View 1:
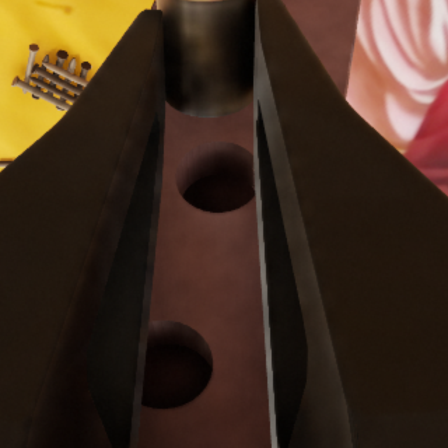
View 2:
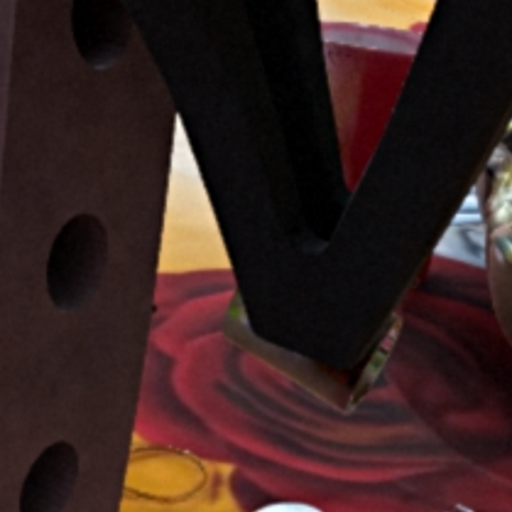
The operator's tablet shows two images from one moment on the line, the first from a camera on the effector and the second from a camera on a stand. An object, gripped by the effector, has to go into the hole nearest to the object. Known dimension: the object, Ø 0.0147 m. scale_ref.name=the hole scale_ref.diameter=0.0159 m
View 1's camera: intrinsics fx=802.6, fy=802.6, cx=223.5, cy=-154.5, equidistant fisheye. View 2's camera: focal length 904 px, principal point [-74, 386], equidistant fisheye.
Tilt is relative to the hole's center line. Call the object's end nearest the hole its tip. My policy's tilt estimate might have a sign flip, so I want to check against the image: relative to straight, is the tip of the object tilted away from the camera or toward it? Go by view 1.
The tip is tilted toward the camera.

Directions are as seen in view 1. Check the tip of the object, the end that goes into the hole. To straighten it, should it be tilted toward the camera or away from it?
Away from it

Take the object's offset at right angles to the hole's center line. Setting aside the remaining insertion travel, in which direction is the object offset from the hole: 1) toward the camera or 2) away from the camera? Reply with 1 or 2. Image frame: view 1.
1

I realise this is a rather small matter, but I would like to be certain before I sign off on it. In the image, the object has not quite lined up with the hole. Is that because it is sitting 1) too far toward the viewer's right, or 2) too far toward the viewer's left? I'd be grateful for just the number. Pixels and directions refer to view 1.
2
